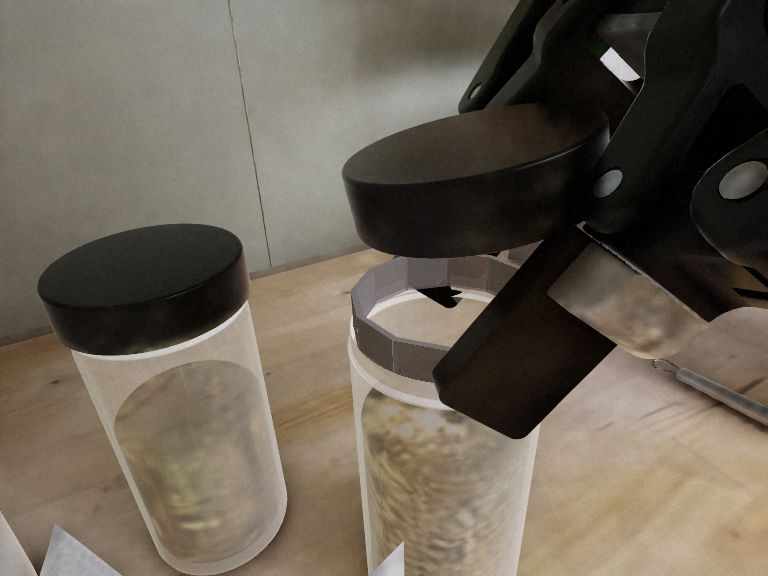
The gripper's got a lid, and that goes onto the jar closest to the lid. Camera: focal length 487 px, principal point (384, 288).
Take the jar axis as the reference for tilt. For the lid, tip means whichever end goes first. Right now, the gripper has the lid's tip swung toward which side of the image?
Right
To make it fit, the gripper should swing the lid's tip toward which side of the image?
Left
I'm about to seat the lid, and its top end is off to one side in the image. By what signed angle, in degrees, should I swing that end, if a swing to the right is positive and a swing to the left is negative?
11°
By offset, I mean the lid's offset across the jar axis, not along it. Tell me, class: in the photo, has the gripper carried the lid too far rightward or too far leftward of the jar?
It has carried it too far rightward.
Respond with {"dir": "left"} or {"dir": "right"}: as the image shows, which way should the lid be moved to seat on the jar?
{"dir": "left"}
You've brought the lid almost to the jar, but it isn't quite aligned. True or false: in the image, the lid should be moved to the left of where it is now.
True
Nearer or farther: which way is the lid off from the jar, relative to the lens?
Farther
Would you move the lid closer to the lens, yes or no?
Yes
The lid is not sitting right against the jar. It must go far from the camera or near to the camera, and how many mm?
Near to the camera, by 2 mm.
